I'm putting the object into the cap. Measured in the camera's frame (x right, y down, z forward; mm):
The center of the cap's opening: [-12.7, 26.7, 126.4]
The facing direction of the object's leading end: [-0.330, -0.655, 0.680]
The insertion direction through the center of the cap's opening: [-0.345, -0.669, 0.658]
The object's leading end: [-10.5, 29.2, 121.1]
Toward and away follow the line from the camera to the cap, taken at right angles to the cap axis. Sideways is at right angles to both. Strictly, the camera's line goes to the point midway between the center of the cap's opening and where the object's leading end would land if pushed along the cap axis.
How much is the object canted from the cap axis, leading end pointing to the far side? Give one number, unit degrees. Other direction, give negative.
1
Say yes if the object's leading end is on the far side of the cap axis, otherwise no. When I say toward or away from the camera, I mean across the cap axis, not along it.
no
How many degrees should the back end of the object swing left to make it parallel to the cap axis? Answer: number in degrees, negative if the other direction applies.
-1
